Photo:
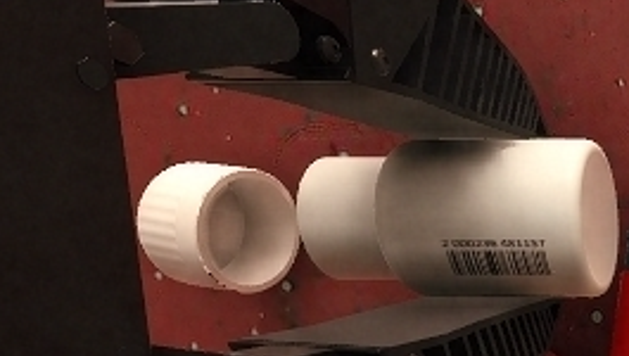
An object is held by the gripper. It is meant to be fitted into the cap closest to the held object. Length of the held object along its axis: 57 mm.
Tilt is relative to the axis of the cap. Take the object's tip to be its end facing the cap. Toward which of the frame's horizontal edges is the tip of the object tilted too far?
Toward the bottom edge
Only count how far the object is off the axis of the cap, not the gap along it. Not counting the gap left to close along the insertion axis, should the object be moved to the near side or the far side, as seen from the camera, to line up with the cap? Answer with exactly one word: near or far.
far
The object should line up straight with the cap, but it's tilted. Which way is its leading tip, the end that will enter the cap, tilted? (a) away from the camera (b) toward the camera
b
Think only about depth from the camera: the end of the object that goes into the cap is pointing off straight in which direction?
Toward the camera
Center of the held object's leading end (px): [337, 219]
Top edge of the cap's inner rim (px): [256, 177]
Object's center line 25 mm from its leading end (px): [452, 219]
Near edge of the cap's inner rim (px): [202, 225]
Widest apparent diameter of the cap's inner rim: 109 px
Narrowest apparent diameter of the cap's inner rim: 92 px
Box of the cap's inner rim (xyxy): [203, 176, 295, 285]
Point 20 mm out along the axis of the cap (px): [328, 242]
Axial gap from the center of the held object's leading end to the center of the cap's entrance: 34.7 mm
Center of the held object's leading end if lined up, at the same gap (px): [384, 251]
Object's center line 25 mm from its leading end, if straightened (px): [445, 234]
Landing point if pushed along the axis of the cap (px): [192, 199]
